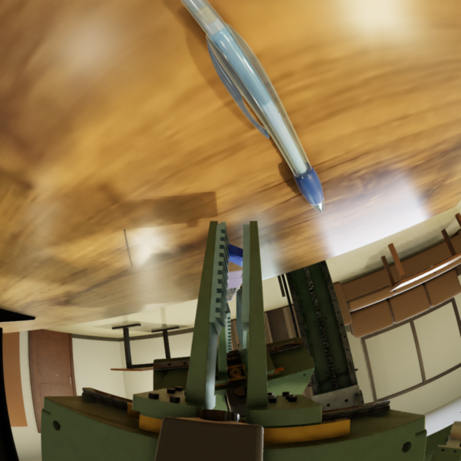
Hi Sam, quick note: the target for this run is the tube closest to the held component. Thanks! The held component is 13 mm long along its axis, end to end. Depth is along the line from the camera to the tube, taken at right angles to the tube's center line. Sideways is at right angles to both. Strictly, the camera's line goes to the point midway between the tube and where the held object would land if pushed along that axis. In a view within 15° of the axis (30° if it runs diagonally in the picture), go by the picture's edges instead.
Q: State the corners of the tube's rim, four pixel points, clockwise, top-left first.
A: (227, 272), (243, 270), (244, 276), (228, 278)

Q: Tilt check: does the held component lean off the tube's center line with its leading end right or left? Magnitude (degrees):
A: right, 12.3 degrees

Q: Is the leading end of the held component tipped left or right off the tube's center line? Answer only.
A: right

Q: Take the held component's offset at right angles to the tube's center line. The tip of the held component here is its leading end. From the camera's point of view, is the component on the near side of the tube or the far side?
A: The far side.

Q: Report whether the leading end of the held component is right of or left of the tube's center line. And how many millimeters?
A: left, 2.4 mm

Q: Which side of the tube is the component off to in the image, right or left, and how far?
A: Left, 2.4 mm

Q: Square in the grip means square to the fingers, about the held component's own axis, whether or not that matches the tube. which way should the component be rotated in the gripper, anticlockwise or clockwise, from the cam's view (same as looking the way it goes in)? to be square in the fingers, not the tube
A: anticlockwise

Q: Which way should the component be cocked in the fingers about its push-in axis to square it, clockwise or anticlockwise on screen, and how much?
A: anticlockwise, 25.3°

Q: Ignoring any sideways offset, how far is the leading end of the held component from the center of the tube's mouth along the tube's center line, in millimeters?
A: 6.7 mm

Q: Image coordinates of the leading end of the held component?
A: (236, 261)

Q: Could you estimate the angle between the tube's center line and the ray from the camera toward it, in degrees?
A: 18.9 degrees

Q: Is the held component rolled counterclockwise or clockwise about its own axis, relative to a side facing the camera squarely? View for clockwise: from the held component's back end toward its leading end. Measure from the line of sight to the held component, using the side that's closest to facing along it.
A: clockwise

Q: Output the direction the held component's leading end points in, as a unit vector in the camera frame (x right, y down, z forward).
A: [0.08, 0.58, 0.81]

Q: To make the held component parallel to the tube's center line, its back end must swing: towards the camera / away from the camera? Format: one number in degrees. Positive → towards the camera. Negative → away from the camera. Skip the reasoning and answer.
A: +3.8

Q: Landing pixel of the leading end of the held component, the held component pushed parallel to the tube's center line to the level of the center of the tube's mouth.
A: (235, 265)

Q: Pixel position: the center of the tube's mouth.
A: (236, 274)

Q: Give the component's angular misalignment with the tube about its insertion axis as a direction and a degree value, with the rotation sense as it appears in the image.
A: clockwise 37.7 deg

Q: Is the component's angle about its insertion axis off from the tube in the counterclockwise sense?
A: No.

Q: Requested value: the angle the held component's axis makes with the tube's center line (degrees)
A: 12.9 degrees
